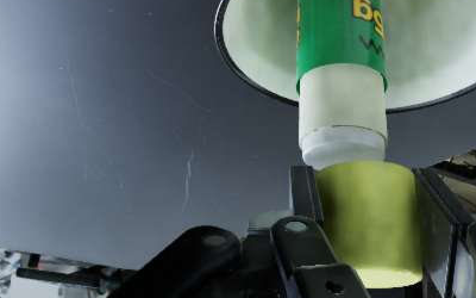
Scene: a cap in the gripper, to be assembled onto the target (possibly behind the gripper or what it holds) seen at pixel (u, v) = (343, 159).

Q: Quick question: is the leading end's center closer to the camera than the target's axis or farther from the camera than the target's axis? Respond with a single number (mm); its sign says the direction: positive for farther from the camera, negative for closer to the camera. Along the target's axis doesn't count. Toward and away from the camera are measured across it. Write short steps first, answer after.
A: Leading end at (363, 178), target at (343, 159)
Gap along the axis ≈ 4.2 mm
Pushed straight on, it lands at (362, 165)
Its miss has a component of 6.5 px farther from the camera
Scale that way ≈ 1.27 px/mm
Offset = 6.5 / 1.27 = 5.1 mm
Final answer: 5.1
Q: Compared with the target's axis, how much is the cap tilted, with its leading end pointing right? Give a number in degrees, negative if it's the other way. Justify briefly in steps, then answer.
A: Leading end at (363, 178)
20 mm back along its center line: (366, 244)
If it were straight, that would be at (365, 244)
The difference has a component of 0.3 px right
At about 3.53 px/mm, that's 0.3 / 3.53 = 0.1 mm
Its tail end leans asin(0.1 / 20) = 0° that way
Final answer: 0
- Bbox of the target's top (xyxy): [302, 142, 385, 174]
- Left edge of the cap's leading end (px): (313, 179)
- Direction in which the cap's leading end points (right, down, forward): [0.05, -0.88, 0.47]
